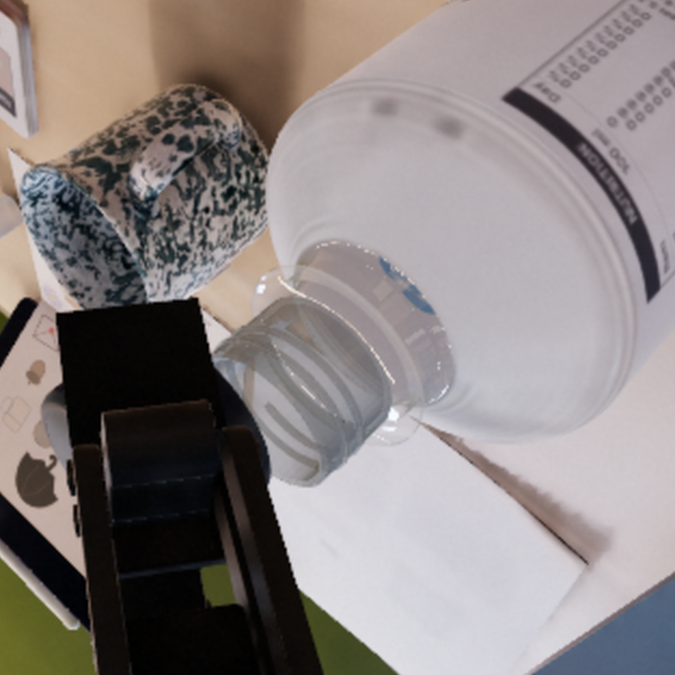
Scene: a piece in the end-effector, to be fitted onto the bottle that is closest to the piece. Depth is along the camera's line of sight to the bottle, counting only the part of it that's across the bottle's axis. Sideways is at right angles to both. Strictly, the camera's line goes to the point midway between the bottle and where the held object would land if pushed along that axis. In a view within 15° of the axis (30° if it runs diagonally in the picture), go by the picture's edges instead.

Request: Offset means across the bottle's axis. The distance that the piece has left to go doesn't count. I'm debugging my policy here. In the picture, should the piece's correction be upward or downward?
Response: Downward
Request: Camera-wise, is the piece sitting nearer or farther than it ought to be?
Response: farther
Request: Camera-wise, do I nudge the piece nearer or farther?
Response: nearer
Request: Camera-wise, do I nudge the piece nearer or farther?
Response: nearer
